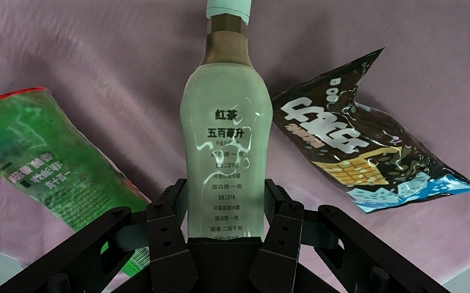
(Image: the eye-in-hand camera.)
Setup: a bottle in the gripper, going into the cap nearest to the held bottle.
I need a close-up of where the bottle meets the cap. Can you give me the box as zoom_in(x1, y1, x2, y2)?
zoom_in(140, 0, 330, 190)
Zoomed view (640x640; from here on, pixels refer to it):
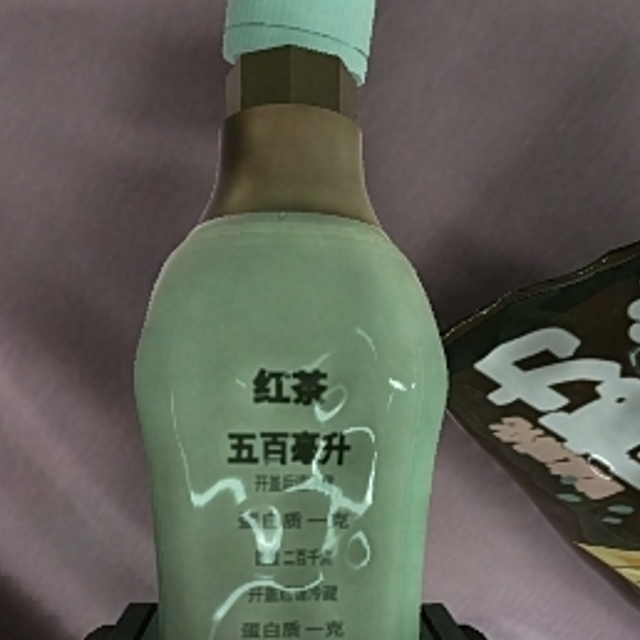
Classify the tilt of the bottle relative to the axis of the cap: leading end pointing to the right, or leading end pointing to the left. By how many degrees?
7° left
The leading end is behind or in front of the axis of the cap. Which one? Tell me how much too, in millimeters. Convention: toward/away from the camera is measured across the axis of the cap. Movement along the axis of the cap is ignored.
Hard to tell from this view: somewhere between 19.0 mm in front and 8.0 mm in front. I'd look again from closer, or from another side.
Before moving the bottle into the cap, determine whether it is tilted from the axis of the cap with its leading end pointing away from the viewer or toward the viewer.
away
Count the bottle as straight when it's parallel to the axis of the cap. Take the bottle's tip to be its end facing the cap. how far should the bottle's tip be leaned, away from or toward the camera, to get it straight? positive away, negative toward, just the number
-16°
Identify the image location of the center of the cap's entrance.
(293, 70)
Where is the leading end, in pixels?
(291, 79)
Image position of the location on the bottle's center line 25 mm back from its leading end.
(290, 210)
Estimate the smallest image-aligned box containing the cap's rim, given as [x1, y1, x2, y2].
[232, 51, 354, 86]
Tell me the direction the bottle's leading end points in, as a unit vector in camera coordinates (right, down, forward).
[0.01, -0.99, -0.11]
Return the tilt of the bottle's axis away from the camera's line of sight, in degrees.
65
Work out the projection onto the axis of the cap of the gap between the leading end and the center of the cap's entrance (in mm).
4.7
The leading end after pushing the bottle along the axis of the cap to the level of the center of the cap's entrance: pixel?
(294, 52)
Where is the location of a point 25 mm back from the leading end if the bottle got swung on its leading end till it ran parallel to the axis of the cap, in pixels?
(274, 214)
